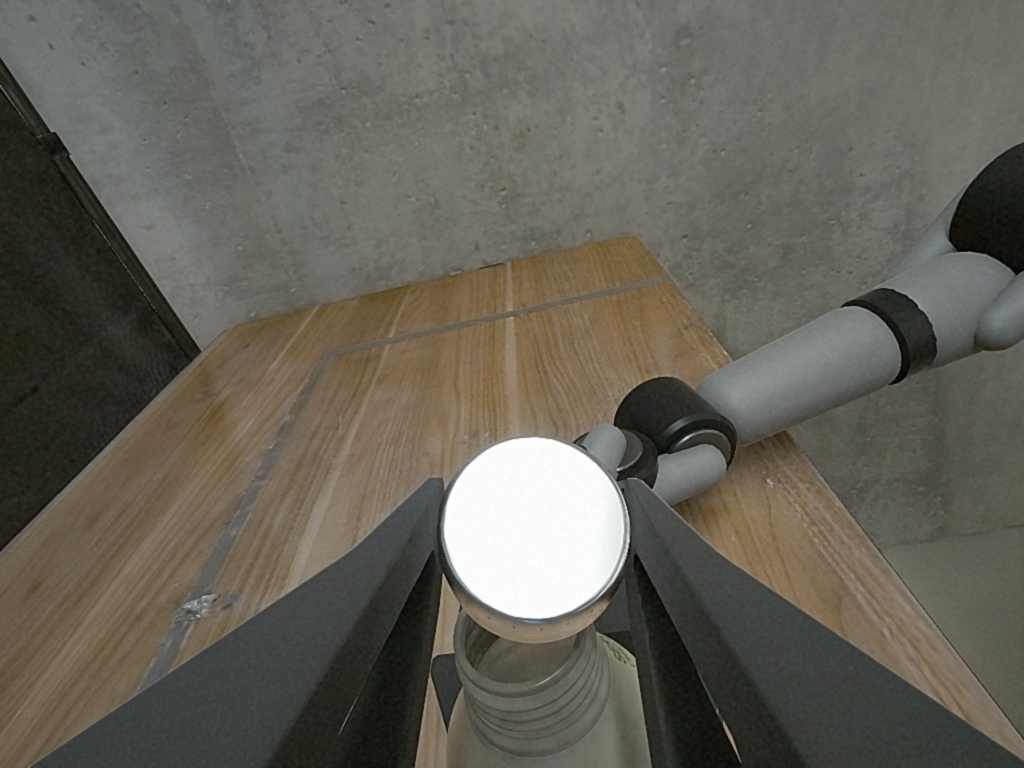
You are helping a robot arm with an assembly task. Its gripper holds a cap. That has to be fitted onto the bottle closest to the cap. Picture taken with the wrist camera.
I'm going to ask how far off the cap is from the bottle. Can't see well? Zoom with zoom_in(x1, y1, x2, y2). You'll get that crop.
zoom_in(320, 358, 730, 768)
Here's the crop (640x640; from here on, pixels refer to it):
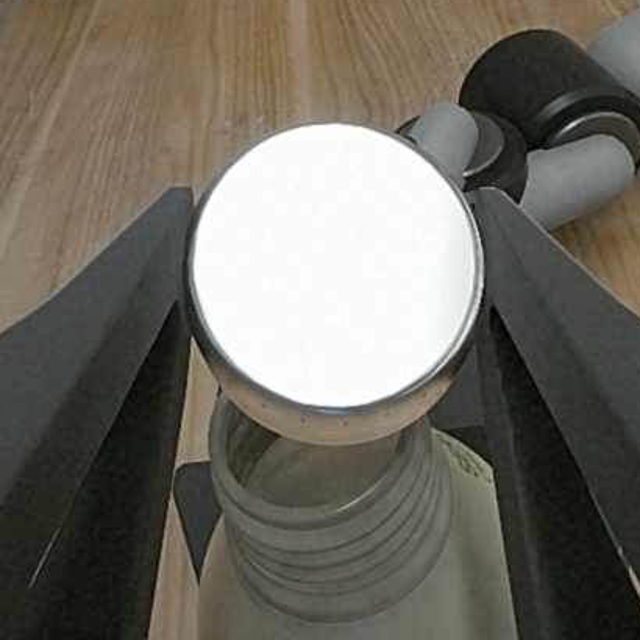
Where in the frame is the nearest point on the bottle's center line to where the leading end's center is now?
[270, 299]
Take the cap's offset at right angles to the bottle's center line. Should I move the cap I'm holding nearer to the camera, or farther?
I should move it farther.
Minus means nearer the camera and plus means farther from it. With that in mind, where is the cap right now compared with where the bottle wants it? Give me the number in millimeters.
-2.7 mm
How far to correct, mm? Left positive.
8.5 mm
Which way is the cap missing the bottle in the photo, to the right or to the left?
It's missing it to the right.
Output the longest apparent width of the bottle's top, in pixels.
218 px
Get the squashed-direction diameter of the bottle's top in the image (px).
183 px
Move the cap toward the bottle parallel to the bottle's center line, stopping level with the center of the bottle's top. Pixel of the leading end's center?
[366, 410]
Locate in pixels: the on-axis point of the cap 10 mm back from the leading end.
[333, 270]
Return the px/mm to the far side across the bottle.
5.5
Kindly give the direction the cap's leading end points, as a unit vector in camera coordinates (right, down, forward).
[0.03, 0.53, 0.85]
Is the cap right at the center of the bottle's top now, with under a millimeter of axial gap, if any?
No
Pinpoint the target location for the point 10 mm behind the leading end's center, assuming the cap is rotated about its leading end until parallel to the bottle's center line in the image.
[317, 240]
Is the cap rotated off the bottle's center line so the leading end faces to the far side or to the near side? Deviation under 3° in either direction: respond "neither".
Far side
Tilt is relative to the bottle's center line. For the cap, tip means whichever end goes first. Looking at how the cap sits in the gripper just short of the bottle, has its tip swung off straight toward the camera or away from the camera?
Its tip has swung 29° away from the camera.
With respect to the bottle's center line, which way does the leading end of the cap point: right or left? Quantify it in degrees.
Left, 4°
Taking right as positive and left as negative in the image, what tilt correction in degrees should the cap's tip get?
4°
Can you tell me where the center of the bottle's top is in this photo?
[309, 414]
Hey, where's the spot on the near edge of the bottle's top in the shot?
[338, 513]
